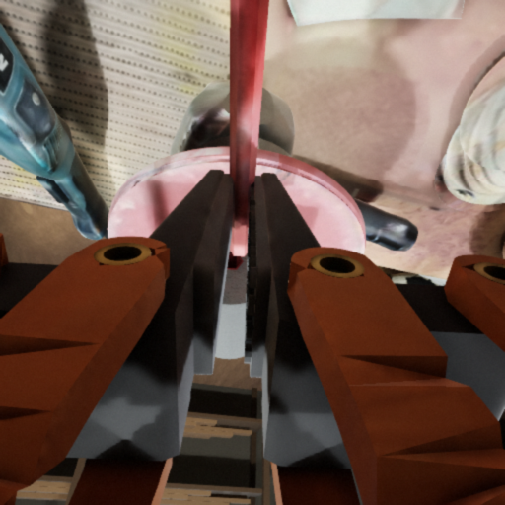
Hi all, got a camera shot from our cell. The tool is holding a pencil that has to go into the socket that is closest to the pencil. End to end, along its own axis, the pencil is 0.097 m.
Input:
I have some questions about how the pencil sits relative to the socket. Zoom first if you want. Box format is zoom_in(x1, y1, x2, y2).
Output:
zoom_in(190, 200, 310, 320)
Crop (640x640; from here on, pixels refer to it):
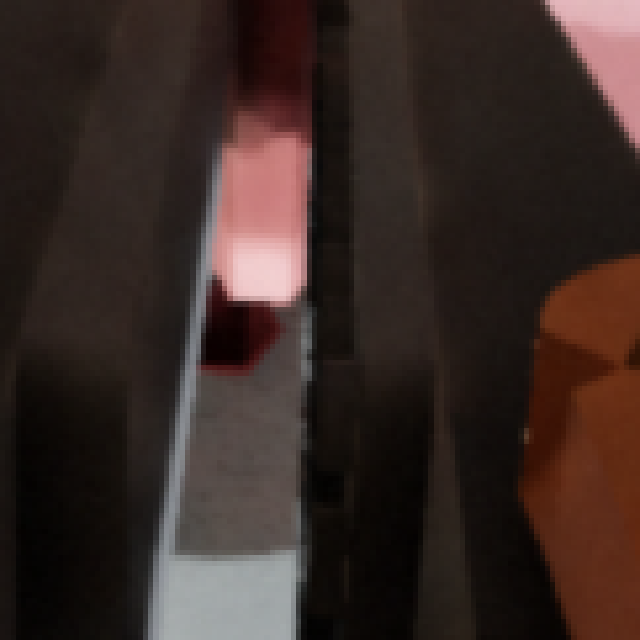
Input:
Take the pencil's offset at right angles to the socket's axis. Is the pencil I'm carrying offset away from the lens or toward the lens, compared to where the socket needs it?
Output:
It's offset toward the lens.
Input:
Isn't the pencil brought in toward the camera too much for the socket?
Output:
Yes
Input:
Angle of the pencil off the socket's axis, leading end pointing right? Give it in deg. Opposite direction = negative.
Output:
0.3
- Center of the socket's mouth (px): [217, 325]
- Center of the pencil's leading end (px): [263, 263]
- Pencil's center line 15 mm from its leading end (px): [269, 113]
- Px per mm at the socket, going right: 13.4
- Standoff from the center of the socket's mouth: 12.3 mm
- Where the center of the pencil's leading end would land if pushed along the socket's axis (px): [257, 368]
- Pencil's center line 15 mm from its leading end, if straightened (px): [270, 112]
